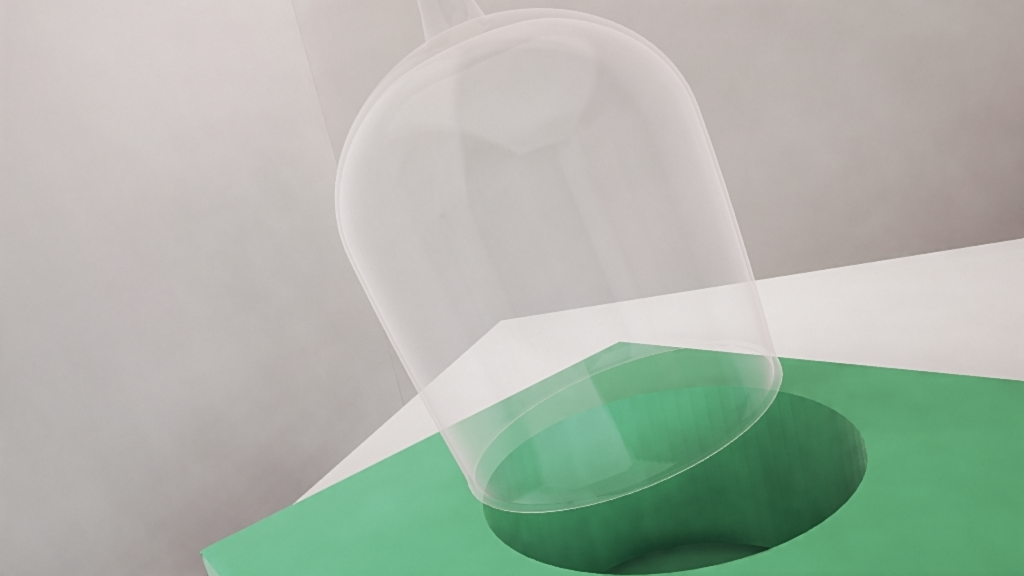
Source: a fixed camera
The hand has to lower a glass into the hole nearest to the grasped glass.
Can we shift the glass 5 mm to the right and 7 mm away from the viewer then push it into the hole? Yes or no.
No. That move goes the wrong way. Swing the glass's back end 9° to the right, pivoting on its leading end. Shift the glass 5 mm to the right and 7 mm toward the viewer. Then push it straight in.
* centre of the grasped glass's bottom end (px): (618, 418)
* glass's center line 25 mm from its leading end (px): (562, 281)
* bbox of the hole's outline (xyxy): [483, 386, 866, 574]
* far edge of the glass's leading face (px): (611, 368)
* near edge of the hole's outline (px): (692, 569)
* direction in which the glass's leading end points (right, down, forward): [0.39, 0.91, 0.14]
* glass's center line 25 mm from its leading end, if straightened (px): (586, 274)
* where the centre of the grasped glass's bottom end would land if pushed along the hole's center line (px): (625, 447)
